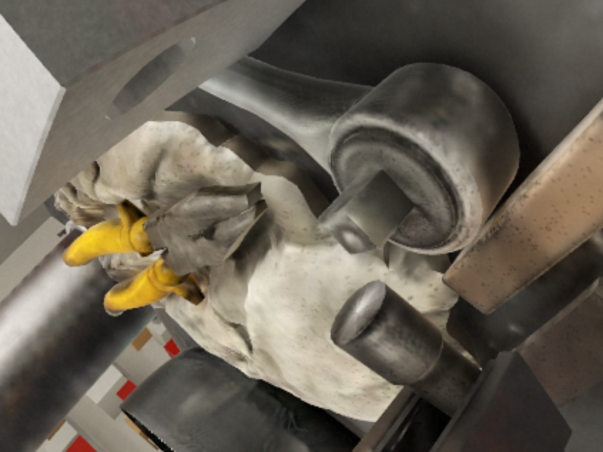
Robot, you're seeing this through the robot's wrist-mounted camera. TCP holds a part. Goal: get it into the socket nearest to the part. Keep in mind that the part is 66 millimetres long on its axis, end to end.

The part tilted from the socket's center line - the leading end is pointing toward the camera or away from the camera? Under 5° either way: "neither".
neither
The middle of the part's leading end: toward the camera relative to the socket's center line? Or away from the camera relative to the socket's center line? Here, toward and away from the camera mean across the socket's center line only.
toward
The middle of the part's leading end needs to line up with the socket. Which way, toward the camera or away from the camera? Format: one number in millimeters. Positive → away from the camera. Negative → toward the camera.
3.5
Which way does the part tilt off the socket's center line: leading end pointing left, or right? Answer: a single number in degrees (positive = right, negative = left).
-10
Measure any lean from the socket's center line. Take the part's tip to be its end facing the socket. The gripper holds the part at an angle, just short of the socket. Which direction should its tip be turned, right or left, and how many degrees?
Right, 10 degrees
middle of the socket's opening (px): x=150, y=79
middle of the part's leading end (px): x=356, y=311
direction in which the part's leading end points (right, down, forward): [-0.74, -0.57, -0.35]
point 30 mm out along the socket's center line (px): x=274, y=218
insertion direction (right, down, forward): [-0.63, -0.71, -0.31]
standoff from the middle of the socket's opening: 49.6 mm
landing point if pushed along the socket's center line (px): x=146, y=76
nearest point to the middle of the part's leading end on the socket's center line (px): x=352, y=305
